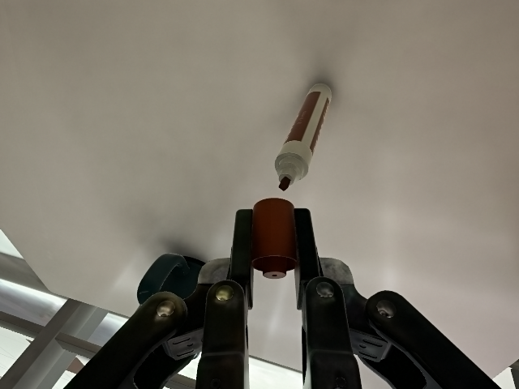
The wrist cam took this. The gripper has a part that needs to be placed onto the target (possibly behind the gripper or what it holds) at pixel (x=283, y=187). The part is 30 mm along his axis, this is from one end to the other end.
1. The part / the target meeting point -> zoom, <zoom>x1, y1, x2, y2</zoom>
<zoom>200, 170, 330, 300</zoom>
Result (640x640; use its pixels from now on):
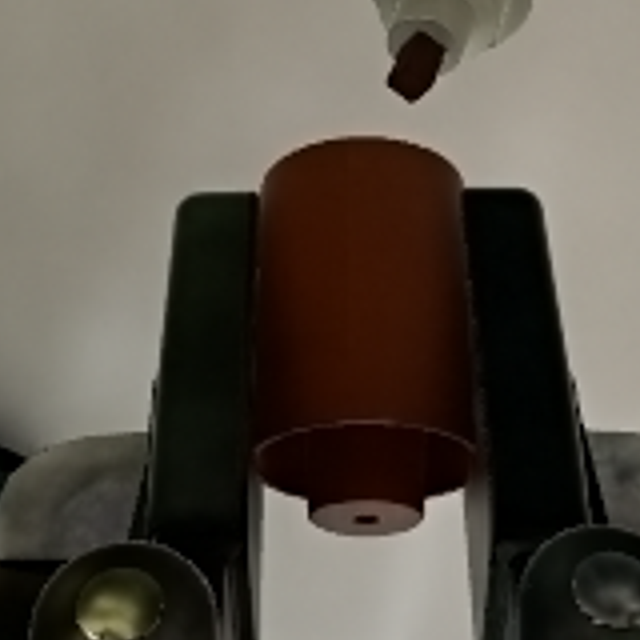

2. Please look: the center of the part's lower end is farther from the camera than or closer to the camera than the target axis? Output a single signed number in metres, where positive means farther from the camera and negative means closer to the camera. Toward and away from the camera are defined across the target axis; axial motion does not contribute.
0.0001

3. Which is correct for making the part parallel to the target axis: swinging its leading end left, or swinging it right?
right

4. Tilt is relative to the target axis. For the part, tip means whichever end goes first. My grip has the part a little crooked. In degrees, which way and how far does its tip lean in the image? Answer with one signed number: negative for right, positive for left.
19°

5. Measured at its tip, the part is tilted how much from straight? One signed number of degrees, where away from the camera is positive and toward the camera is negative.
-13°

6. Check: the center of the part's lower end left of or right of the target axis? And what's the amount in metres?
left, 0.0004 m
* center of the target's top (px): (408, 86)
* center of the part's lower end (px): (362, 188)
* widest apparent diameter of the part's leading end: 204 px
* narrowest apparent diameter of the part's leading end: 102 px
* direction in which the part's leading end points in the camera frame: [0.01, -0.84, 0.54]
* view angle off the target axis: 41 deg
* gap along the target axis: 0.0151 m
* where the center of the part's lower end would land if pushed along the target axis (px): (404, 85)
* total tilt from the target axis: 23 deg
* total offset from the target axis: 0.0004 m
